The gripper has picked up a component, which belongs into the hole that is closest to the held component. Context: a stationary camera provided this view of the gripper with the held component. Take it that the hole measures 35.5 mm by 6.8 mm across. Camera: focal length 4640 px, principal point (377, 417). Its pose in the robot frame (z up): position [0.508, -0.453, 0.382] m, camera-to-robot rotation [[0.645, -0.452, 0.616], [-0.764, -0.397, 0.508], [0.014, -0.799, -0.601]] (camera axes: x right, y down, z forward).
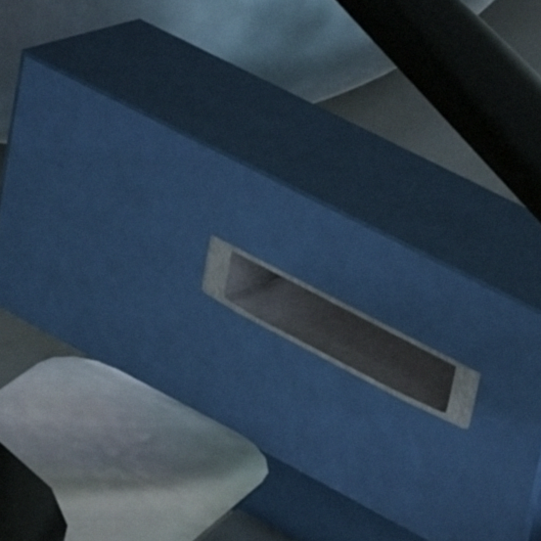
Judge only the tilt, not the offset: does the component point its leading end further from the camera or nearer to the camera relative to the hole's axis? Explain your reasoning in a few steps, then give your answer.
Leading end at (176, 404)
20 mm back along its center line: (92, 470)
If it were straight, that would be at (59, 447)
The difference has a component of 19.6 px nearer to the camera
At about 6.3 px/mm, that's 19.6 / 6.3 = 3.1 mm
Its rear end leans asin(3.1 / 20) = 9° that way, so its leading end points further from the camera
Answer: further
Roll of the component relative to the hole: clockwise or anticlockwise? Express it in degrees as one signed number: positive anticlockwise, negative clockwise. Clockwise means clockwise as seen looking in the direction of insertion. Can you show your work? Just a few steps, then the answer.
Across its leading end, its midline runs from (86, 357) to (266, 452)
Matched to the hole, that would run from (84, 370) to (269, 440)
So it's rolled about 8° clockwise
Answer: -8
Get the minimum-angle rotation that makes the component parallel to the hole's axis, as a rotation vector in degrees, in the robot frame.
[-3, 3, -13]
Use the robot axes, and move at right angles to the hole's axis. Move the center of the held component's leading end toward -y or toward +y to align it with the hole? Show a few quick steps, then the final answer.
Move toward the bottom of the picture ≈ -1.6 mm, along [-0.20, -0.62, -0.76]
Move further from the camera ≈ 1.4 mm, along [-0.16, 0.78, -0.60]
y: -1.6 × -0.62 + 1.4 × 0.78 = 2.1 mm
Answer: +y
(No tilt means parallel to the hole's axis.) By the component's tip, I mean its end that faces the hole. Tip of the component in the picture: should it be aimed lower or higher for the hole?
lower
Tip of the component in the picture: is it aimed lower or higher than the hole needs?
higher
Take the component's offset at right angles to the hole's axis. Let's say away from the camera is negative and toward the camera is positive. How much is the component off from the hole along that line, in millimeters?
+1.4 mm
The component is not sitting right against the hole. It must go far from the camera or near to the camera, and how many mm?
Far from the camera, by 1.4 mm.
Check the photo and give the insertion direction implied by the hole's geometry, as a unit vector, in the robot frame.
[0.97, 0.00, -0.25]
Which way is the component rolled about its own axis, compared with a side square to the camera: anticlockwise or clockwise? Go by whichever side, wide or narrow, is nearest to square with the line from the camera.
anticlockwise
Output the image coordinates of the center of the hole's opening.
(337, 332)
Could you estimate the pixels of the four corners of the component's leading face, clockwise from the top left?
(88, 353), (267, 448), (264, 457), (85, 362)
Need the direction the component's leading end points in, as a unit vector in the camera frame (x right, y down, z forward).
[0.43, -0.37, 0.82]
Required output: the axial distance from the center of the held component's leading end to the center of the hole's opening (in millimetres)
32.1
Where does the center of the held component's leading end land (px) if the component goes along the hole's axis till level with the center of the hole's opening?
(350, 342)
